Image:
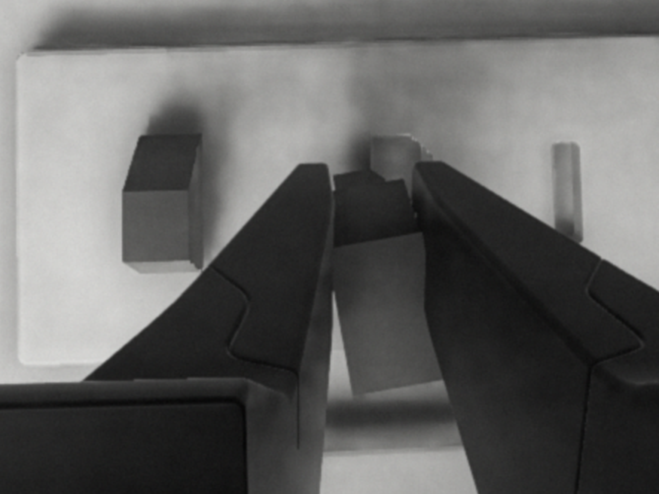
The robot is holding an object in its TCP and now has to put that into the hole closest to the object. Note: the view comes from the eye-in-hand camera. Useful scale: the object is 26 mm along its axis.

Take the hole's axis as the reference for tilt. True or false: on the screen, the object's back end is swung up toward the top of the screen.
False
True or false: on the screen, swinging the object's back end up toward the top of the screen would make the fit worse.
False
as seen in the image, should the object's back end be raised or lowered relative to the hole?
it should be raised.
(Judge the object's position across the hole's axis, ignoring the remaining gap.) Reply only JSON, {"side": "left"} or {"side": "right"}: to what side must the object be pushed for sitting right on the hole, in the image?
{"side": "right"}
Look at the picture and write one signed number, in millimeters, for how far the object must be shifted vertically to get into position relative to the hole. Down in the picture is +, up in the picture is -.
-3.7 mm
